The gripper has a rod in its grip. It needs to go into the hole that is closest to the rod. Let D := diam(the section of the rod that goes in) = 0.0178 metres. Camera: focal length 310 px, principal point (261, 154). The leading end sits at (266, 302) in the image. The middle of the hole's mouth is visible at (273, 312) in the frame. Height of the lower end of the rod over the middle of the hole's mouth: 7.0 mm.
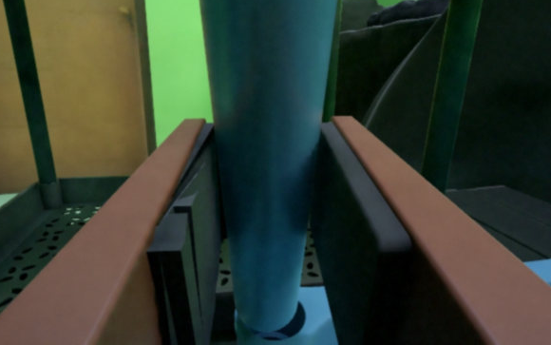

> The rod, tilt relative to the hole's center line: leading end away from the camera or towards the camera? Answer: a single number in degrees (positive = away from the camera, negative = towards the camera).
17

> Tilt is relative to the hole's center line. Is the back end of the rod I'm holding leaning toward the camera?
Yes.

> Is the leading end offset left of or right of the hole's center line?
left

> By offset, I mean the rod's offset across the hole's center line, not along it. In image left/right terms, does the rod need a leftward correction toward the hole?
No

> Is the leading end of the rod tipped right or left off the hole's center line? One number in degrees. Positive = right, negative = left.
0

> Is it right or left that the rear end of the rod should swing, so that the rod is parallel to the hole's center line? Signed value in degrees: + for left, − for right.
0

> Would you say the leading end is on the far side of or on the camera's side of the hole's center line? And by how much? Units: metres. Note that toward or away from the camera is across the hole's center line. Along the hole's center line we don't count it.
camera's side, 0.0040 m

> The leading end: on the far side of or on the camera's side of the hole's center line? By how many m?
camera's side, 0.0040 m
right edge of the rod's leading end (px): (297, 303)
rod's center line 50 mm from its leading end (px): (267, 154)
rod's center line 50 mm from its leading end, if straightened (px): (271, 129)
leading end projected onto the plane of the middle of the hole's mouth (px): (265, 322)
